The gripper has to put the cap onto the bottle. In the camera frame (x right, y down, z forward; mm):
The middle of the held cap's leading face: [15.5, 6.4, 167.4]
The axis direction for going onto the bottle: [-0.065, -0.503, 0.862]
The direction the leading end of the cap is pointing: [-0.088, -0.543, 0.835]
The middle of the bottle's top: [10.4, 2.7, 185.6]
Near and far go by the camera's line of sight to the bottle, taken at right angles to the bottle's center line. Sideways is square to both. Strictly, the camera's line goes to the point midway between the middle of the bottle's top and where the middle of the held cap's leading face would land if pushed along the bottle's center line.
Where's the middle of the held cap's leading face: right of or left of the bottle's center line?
right
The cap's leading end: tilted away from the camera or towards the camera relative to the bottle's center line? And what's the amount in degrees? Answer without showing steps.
towards, 3.0 degrees
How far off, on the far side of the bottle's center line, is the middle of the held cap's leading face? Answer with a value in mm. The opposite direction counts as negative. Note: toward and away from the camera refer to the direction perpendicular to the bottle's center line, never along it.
-5.0
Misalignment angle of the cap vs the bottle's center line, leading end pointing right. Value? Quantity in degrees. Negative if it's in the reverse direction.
-0.7
